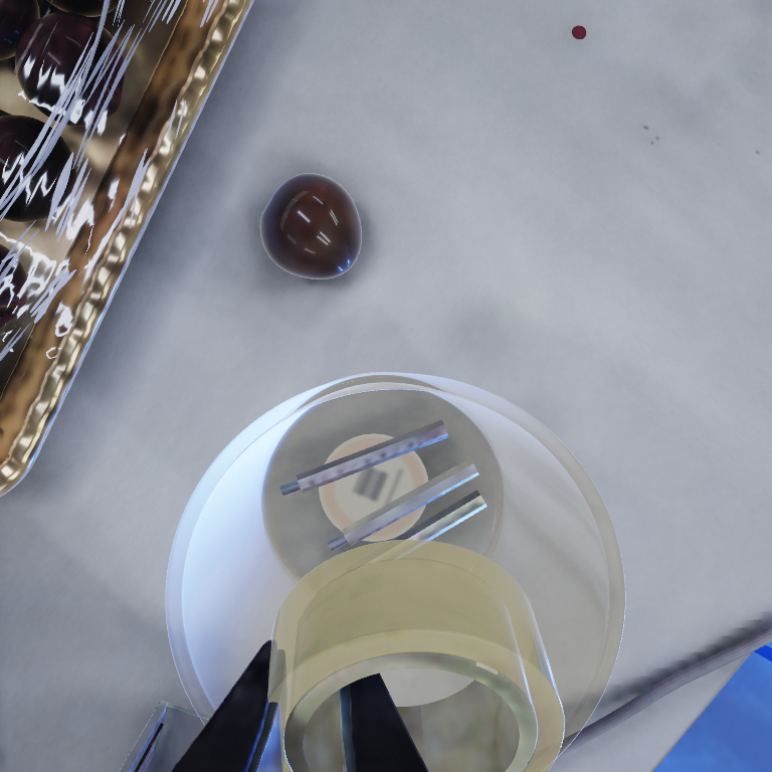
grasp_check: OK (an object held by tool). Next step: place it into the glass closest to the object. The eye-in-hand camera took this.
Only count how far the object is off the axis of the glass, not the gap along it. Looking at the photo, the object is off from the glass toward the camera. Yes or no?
No

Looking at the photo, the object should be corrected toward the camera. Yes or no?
Yes

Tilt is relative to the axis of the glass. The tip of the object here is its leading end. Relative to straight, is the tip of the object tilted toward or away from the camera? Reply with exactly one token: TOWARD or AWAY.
TOWARD
